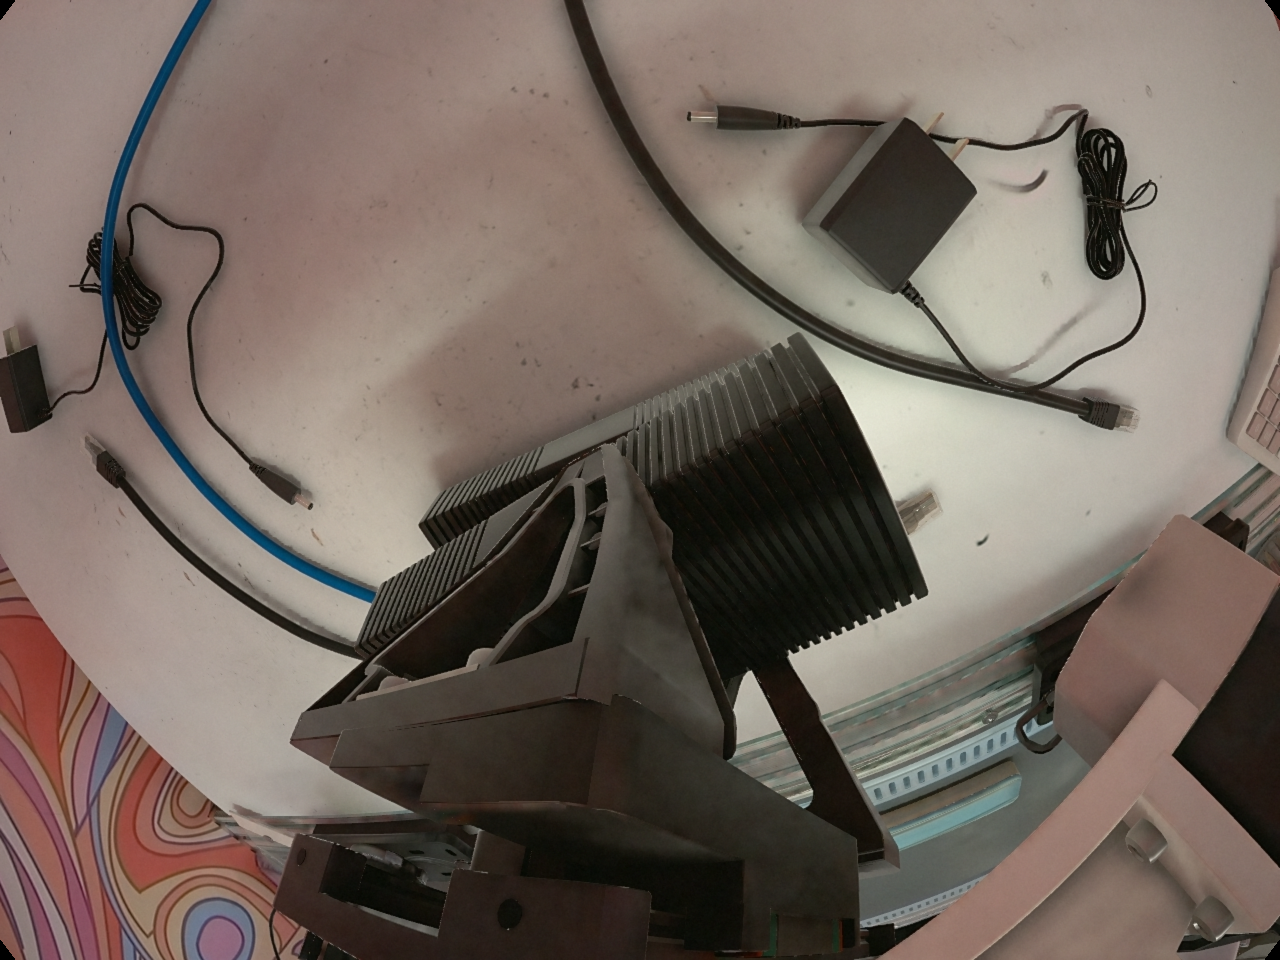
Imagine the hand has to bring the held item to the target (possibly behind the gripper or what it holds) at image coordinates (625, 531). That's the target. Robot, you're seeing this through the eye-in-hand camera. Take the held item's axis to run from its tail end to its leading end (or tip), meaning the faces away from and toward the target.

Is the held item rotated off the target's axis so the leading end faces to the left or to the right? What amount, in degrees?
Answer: Left, 1.2°
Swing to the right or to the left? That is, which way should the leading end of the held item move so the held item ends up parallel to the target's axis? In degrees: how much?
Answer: Right, 1.2°
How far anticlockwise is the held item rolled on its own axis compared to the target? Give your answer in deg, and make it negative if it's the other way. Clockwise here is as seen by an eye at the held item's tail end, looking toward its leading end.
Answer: 9.9
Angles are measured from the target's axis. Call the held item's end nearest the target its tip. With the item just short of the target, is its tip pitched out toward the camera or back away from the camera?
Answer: Out toward the camera
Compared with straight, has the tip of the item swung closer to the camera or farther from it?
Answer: closer
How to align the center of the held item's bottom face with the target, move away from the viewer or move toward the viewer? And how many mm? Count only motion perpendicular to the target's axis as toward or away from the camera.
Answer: Away, 13.6 mm
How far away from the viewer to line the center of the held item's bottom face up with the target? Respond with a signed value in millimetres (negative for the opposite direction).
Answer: 13.6
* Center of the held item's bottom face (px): (622, 562)
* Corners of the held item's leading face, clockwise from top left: (380, 582), (799, 328), (896, 525), (522, 688)
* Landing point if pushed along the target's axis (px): (627, 496)
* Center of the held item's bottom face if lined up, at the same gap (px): (620, 600)
